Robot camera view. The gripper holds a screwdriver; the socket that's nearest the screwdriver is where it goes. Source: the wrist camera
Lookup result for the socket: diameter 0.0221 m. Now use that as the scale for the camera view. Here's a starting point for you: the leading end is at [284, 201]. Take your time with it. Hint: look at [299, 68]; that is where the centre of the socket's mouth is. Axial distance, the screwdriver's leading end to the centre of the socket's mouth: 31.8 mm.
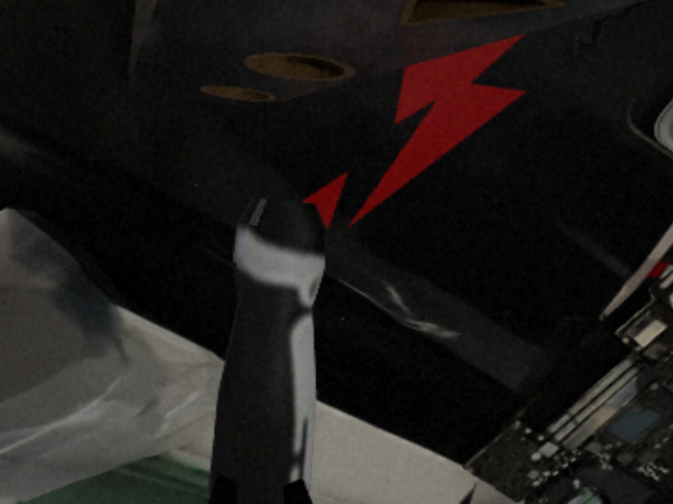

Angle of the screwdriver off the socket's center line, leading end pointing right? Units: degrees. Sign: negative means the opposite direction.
-1.1
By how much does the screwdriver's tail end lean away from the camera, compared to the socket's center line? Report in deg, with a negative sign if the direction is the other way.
-5.8
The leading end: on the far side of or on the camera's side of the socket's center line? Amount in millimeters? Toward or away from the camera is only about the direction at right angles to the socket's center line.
Camera's side, 9 mm
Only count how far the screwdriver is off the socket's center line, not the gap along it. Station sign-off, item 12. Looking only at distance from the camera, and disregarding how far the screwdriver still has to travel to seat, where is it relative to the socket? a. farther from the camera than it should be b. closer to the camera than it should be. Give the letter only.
b
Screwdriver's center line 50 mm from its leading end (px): [263, 440]
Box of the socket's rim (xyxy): [253, 55, 344, 78]
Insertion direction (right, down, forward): [0.11, -0.99, 0.02]
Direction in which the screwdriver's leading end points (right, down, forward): [0.09, -0.99, 0.12]
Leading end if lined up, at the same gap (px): [285, 198]
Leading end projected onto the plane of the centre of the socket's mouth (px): [299, 58]
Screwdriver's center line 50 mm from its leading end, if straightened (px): [260, 427]
